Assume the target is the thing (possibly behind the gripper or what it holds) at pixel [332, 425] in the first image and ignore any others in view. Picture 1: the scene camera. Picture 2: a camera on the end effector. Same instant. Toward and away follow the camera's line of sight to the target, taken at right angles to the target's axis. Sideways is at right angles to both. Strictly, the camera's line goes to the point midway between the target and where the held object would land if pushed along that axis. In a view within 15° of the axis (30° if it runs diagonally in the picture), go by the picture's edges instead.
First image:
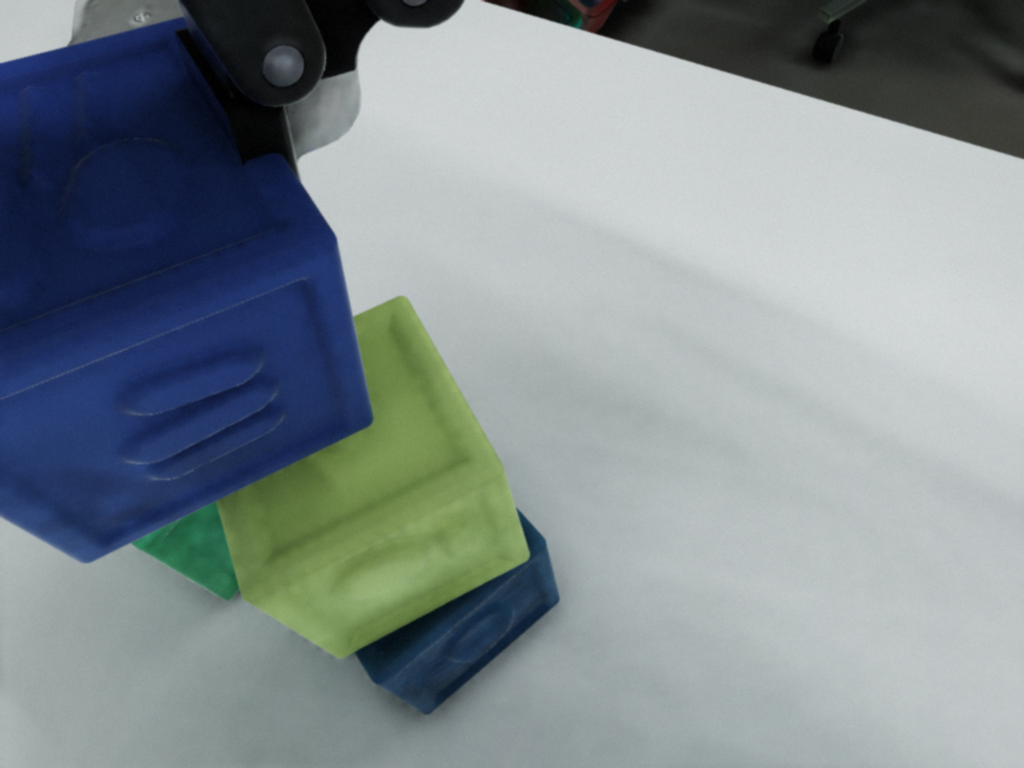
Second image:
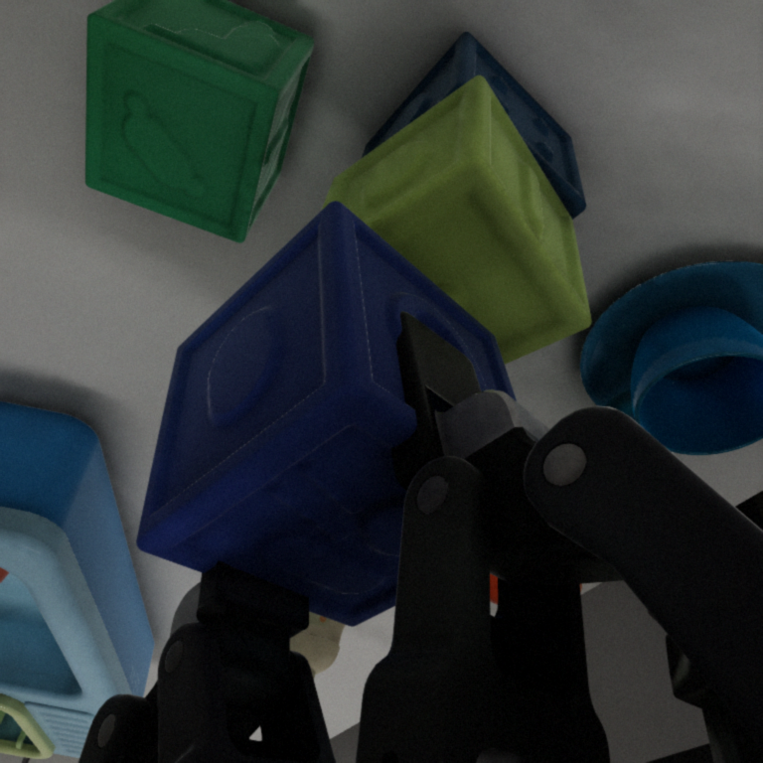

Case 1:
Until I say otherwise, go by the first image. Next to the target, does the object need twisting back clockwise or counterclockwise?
clockwise

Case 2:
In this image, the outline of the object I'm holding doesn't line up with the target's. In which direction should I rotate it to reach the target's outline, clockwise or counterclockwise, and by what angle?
Clockwise, 5°.

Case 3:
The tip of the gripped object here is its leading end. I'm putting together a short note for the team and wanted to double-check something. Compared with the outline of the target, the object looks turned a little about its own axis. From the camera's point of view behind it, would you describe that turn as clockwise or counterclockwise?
Counterclockwise

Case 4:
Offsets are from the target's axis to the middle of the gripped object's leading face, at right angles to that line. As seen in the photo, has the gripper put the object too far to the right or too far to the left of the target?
It has put it too far to the left.

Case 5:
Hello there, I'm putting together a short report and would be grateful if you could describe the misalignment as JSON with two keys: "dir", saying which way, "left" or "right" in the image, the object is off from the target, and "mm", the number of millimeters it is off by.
{"dir": "left", "mm": 16.1}

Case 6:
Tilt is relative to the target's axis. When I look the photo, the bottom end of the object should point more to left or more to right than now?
right

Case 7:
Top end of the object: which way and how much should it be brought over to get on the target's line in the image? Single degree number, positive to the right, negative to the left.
-6°

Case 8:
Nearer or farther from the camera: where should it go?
nearer

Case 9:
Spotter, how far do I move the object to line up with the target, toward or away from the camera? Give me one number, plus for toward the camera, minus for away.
+18.0 mm

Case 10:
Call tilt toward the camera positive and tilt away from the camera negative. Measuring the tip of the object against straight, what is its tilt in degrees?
-10°

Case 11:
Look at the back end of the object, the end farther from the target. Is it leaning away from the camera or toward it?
Toward it

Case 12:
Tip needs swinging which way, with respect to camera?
Toward the camera.
